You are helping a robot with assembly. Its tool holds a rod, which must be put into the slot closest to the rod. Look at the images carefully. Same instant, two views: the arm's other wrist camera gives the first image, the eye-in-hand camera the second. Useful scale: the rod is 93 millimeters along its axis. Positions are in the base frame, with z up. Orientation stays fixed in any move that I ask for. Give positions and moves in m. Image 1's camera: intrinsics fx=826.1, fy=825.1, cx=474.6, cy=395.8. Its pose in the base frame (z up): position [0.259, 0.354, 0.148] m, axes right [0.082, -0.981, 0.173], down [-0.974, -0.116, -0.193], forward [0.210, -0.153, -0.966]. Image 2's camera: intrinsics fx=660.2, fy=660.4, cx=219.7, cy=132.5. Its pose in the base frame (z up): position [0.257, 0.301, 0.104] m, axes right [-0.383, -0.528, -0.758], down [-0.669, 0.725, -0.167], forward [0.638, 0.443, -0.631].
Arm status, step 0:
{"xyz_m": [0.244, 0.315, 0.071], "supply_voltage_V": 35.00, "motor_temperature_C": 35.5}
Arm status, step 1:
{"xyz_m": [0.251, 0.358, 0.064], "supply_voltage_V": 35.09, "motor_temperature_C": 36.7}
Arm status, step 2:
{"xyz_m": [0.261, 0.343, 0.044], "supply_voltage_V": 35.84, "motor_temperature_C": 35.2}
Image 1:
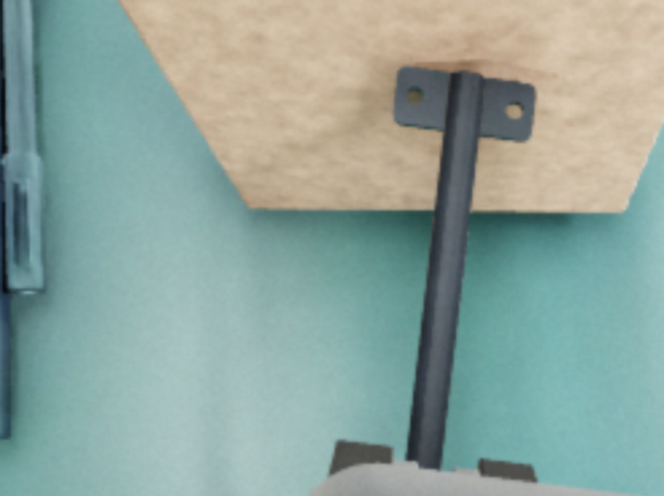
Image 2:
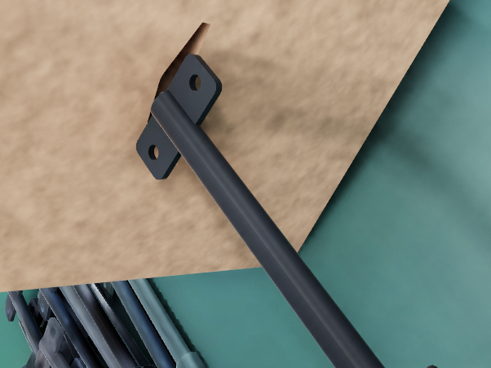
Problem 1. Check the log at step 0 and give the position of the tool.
[0.244, 0.315, 0.071]

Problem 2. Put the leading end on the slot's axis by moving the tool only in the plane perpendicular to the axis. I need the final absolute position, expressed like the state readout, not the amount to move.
[0.261, 0.340, 0.042]

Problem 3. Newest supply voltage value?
35.84 V

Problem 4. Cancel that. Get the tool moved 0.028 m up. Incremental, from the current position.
[0.000, 0.000, 0.028]
